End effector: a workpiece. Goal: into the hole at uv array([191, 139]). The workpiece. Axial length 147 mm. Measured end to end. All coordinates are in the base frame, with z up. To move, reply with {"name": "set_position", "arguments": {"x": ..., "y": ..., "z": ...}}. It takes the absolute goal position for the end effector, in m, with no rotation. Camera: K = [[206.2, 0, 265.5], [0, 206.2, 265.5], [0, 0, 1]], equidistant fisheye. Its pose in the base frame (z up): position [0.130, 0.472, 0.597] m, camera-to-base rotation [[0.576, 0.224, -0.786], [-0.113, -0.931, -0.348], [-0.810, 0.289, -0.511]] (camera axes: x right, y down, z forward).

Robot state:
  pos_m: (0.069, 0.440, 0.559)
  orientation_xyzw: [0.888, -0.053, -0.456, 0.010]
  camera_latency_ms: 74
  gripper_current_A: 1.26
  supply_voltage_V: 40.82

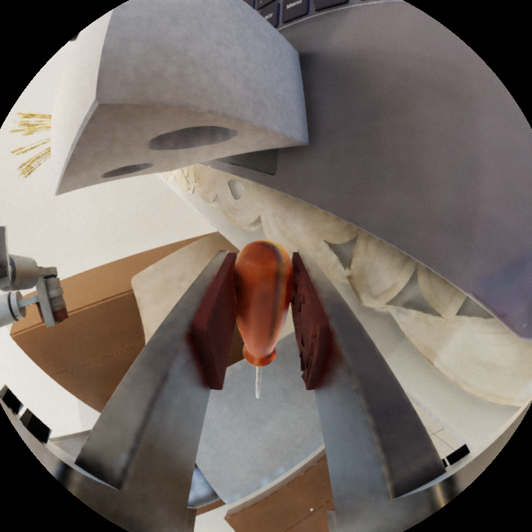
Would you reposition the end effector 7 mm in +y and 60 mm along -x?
{"name": "set_position", "arguments": {"x": 0.009, "y": 0.447, "z": 0.559}}
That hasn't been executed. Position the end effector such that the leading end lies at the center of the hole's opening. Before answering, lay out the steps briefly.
Now at (0.069, 0.440, 0.559)
Move by (-0.004, 0.033, 0.015)
x: 0.069 - 0.004 = 0.065
y: 0.440 + 0.033 = 0.473
z: 0.559 + 0.015 = 0.574
Final answer: {"name": "set_position", "arguments": {"x": 0.065, "y": 0.473, "z": 0.574}}
